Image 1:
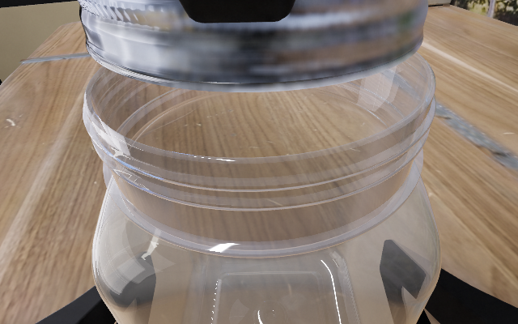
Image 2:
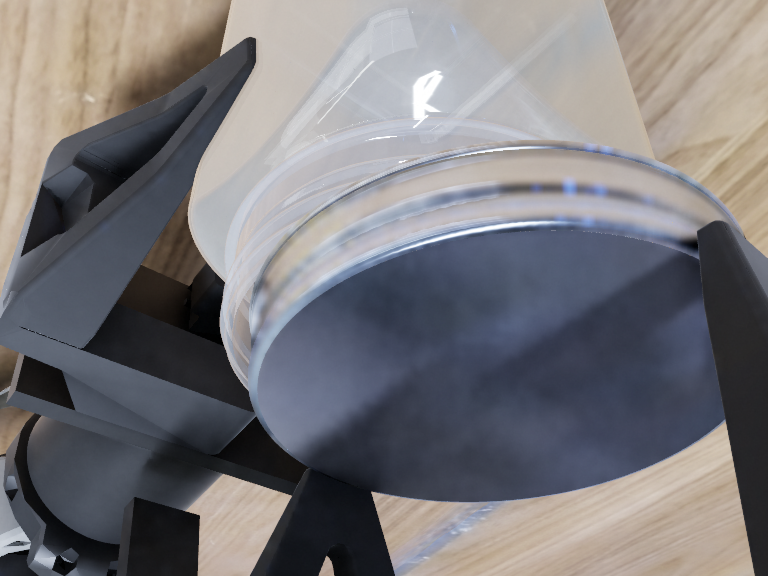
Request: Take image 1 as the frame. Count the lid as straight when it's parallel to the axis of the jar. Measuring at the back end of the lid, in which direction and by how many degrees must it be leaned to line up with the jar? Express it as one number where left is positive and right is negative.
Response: +2°

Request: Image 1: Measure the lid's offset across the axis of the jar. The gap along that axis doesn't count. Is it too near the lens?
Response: No
